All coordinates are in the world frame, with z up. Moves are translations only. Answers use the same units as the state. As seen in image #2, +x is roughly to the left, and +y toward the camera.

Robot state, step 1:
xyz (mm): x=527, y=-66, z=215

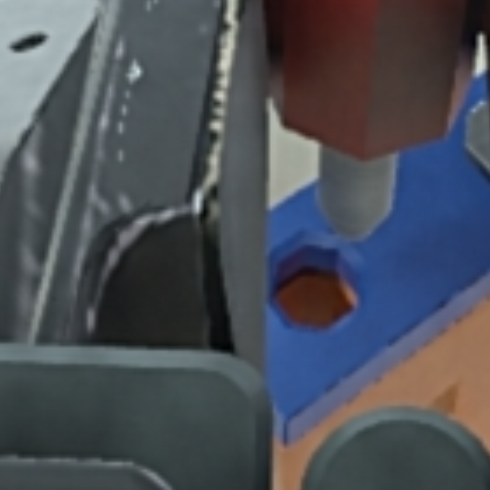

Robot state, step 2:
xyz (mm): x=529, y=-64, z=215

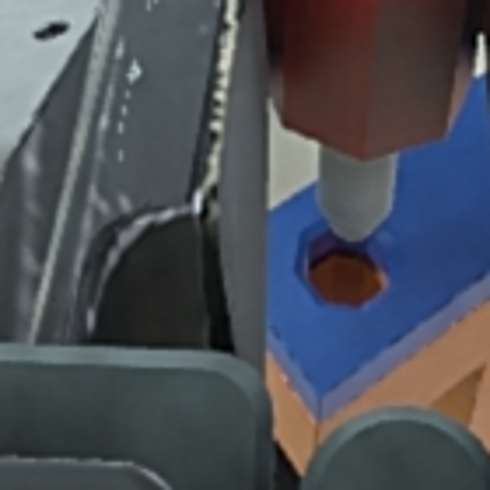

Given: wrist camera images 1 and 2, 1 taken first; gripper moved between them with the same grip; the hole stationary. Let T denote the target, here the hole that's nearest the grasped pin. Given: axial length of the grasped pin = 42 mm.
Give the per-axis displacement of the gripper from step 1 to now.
x=2, y=2, z=0
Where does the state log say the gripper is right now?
x=529, y=-64, z=215
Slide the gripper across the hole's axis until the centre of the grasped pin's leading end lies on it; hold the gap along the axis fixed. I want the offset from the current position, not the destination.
x=0, y=0, z=0
